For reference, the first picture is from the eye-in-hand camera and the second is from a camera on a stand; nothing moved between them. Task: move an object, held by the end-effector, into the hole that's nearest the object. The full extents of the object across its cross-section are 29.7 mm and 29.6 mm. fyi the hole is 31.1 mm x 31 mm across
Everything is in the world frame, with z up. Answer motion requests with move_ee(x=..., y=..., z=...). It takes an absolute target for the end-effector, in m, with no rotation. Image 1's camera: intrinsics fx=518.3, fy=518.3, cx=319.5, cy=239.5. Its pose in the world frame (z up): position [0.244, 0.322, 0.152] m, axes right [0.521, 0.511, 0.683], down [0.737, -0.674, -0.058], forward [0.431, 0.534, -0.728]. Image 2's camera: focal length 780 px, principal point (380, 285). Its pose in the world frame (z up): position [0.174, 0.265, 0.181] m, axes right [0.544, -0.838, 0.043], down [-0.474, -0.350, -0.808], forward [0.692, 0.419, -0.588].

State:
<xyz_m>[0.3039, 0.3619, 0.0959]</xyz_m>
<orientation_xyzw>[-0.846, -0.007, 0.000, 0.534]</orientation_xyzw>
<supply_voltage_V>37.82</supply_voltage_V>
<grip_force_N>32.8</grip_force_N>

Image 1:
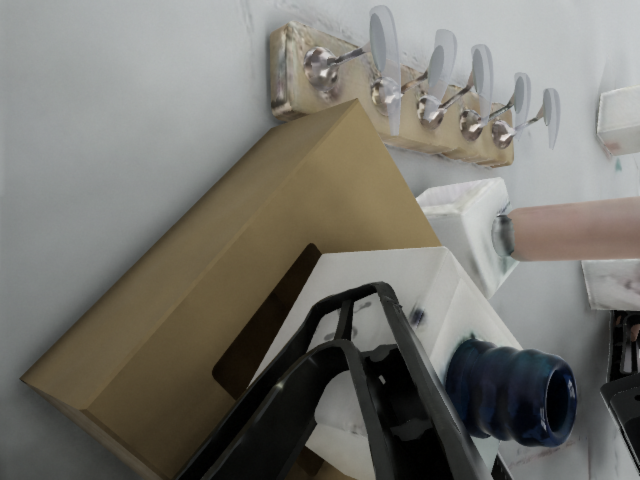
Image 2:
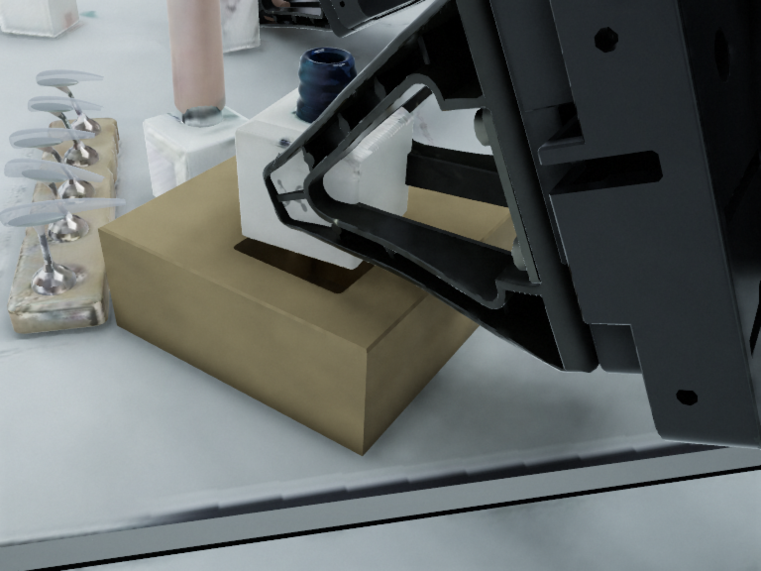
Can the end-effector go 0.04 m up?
move_ee(x=0.3039, y=0.3619, z=0.1359)
